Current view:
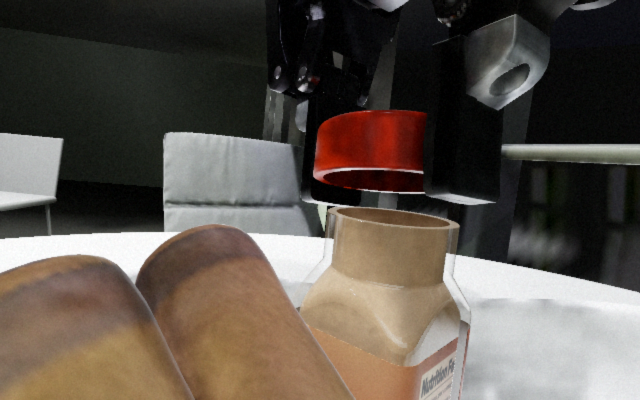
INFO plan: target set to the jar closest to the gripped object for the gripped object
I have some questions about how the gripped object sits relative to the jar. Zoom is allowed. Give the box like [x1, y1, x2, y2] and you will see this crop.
[200, 70, 500, 370]
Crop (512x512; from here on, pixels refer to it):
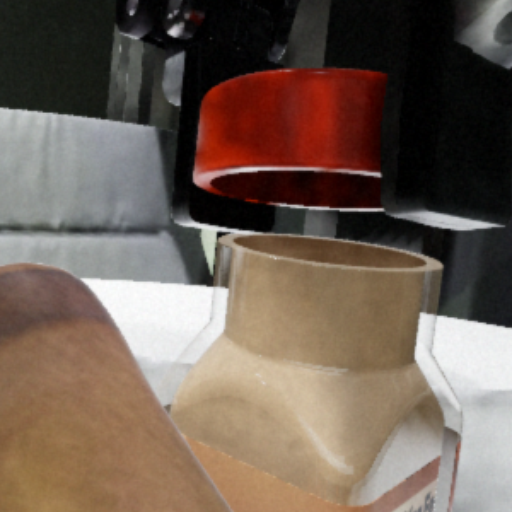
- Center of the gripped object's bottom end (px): x=320, y=192
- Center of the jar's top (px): x=327, y=248
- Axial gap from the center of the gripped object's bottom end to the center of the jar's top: 0.0096 m
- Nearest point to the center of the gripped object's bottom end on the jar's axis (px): x=333, y=193
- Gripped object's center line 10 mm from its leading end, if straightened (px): x=326, y=134
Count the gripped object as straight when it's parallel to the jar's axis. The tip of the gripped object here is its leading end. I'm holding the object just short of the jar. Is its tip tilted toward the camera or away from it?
Toward the camera.
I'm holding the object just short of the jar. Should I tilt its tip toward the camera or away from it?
Away from the camera.
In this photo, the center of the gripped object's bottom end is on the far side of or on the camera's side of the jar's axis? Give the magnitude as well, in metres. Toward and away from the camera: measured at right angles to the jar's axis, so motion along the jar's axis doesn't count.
Can't tell exactly from this view: probably between 0.0050 m to the camera's side and 0.0060 m to the far side. A closer look or another angle would help.
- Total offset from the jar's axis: 0.0025 m
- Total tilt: 12 degrees
